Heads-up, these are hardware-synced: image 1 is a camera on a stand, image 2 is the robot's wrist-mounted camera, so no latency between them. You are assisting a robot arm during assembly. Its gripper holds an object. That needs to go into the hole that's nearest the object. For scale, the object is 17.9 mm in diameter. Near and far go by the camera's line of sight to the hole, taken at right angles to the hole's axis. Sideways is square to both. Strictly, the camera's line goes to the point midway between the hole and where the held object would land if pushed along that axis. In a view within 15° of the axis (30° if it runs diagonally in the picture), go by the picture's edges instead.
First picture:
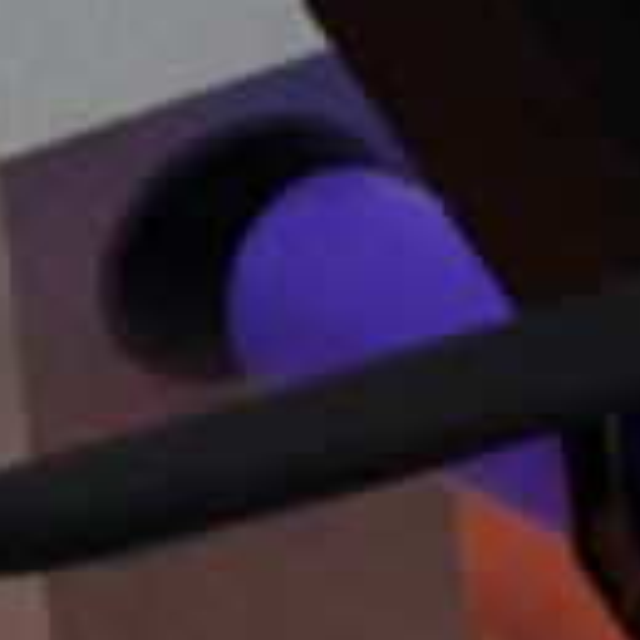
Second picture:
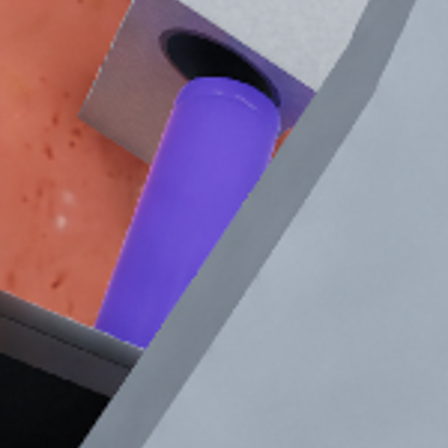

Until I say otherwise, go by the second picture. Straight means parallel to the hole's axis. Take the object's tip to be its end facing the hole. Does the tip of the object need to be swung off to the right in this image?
Yes.
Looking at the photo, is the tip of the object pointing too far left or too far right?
It's pointing too far left.
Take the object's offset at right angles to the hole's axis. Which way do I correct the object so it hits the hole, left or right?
left
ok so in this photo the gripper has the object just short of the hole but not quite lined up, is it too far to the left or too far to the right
too far to the right
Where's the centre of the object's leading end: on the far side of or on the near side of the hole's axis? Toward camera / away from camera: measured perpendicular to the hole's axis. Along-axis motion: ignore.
Far side
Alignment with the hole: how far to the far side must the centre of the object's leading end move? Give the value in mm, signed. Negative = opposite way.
-3.7
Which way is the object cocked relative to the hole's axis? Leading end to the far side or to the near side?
Far side
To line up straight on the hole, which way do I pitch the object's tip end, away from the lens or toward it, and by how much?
Toward the lens, 14°
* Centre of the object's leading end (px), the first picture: [324, 284]
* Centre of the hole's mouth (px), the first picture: [244, 249]
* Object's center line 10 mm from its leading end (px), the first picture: [402, 321]
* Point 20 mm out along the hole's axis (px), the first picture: [367, 402]
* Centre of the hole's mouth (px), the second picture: [218, 73]
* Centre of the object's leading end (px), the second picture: [230, 107]
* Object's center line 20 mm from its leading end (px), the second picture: [197, 206]
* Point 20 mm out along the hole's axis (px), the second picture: [156, 171]
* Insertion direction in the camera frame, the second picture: [0.49, -0.80, 0.35]
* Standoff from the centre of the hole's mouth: 2.7 mm
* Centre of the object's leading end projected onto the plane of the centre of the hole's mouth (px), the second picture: [237, 94]
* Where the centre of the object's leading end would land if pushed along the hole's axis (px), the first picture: [308, 264]
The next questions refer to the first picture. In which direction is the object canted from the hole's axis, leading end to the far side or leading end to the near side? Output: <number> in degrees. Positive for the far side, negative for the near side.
9
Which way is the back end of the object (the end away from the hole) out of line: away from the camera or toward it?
Toward it
